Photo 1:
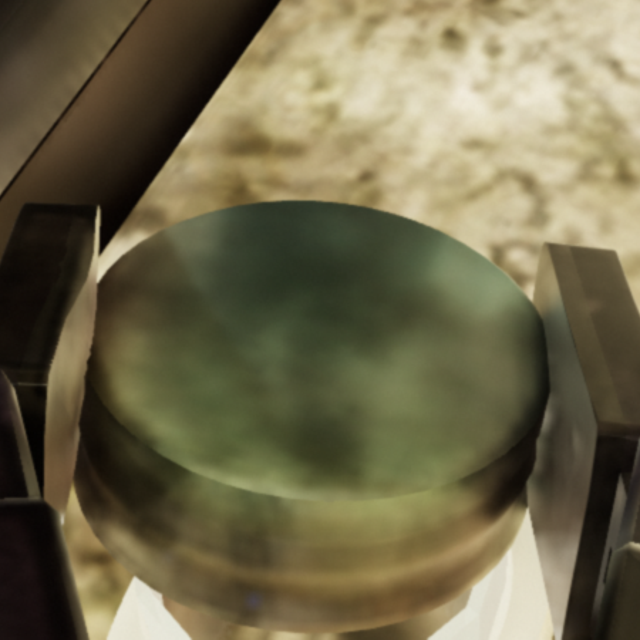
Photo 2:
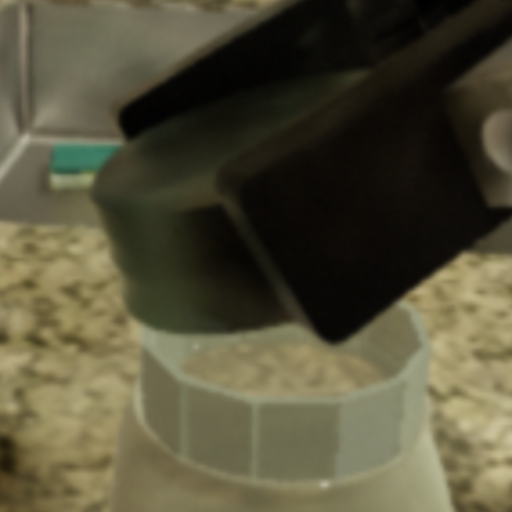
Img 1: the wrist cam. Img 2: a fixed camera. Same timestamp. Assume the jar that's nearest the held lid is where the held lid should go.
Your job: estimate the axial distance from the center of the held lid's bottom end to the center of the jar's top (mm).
11.7 mm

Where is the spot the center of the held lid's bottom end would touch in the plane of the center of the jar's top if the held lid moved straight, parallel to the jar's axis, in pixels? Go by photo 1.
(311, 517)

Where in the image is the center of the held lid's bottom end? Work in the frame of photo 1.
(301, 457)

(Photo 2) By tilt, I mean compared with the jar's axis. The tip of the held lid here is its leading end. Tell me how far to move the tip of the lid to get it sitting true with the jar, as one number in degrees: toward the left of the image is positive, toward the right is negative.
18.8°

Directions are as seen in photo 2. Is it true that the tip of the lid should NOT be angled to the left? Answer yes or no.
no

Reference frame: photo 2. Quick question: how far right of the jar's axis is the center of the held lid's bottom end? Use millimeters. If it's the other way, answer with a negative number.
+0.1

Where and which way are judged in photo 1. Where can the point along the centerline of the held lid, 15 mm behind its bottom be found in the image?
(315, 335)

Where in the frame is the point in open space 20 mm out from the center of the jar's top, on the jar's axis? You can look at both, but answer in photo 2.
(293, 185)

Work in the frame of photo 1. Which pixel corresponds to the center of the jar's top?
(313, 516)

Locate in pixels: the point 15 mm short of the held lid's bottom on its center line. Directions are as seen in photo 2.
(258, 137)

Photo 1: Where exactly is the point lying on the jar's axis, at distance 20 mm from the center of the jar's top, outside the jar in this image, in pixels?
(296, 409)

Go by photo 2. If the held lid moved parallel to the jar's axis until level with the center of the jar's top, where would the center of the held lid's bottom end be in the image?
(286, 328)

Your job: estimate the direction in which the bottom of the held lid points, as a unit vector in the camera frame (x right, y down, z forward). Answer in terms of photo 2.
[0.21, 0.89, 0.40]

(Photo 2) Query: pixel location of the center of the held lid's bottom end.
(290, 247)

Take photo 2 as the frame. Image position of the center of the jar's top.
(285, 327)
